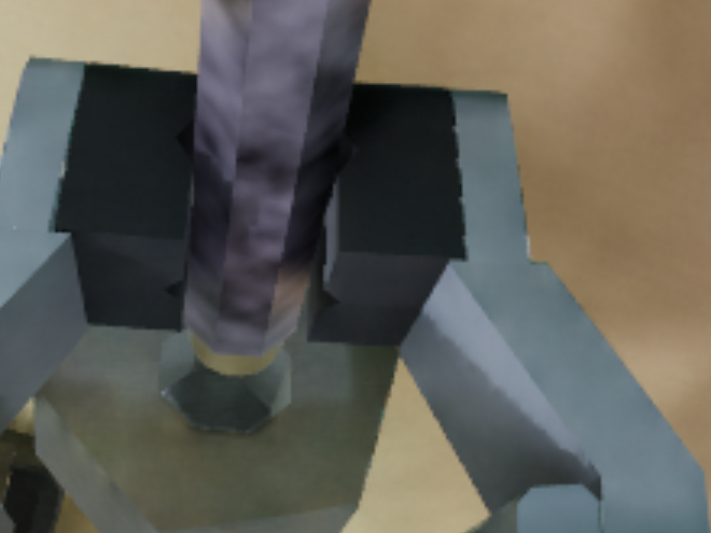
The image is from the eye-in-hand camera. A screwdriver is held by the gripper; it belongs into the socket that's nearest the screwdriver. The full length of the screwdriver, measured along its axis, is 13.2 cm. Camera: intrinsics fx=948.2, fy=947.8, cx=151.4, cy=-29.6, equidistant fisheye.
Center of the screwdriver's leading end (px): [235, 337]
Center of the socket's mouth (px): [225, 373]
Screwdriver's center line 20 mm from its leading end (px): [252, 230]
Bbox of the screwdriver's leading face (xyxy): [188, 298, 282, 379]
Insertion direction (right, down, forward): [-0.08, 0.81, 0.58]
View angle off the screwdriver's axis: 29°
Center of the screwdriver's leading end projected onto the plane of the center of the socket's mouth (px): [224, 378]
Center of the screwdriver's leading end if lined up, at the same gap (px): [237, 332]
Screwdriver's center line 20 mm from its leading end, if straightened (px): [268, 220]

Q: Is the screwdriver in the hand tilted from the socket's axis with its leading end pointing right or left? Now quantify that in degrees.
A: 3° right

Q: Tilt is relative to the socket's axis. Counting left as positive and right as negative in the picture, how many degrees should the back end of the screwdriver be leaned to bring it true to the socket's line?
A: -3°

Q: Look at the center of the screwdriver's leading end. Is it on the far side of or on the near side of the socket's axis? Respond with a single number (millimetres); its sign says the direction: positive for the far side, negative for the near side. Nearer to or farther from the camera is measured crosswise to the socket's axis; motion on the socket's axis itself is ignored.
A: -0.7

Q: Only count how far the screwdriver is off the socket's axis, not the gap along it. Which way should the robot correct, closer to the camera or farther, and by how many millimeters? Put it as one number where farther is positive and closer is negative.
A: +0.7 mm

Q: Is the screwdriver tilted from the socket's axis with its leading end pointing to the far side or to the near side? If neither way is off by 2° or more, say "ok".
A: Far side

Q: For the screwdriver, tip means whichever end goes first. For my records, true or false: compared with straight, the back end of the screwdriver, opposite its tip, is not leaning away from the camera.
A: True
